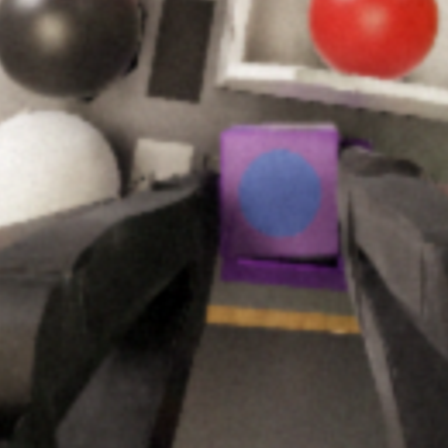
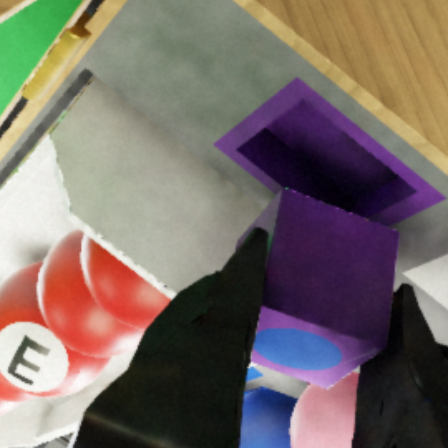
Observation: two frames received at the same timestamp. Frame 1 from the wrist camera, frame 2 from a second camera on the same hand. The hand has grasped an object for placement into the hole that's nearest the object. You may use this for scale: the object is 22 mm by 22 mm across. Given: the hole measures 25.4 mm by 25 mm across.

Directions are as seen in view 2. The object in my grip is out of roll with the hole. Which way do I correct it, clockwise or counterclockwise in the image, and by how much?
Clockwise, by 9°.
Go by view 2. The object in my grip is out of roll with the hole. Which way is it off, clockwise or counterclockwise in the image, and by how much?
Counterclockwise, by 9°.
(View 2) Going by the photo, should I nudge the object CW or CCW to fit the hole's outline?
Nudge it 9° CW.
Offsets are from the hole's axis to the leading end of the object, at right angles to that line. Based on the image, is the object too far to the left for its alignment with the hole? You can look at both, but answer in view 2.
No
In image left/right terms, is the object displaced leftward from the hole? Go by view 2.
No
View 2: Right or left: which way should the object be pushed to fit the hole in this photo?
It should be pushed to the left.
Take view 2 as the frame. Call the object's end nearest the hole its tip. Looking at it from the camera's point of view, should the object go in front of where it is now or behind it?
front
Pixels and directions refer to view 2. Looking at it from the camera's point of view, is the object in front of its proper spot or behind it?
behind
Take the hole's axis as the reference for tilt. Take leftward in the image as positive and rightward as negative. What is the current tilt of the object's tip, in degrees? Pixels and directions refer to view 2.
16°
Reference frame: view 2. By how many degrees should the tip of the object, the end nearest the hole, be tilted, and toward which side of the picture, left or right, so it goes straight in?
16° to the right
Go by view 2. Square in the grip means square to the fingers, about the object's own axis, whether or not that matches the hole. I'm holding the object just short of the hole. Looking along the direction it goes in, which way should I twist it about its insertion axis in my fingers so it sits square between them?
Counterclockwise
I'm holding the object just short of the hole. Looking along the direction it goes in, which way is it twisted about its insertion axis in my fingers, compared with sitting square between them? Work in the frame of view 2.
Clockwise
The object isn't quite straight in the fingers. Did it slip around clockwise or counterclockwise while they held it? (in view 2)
It slipped around clockwise, 2 degrees.
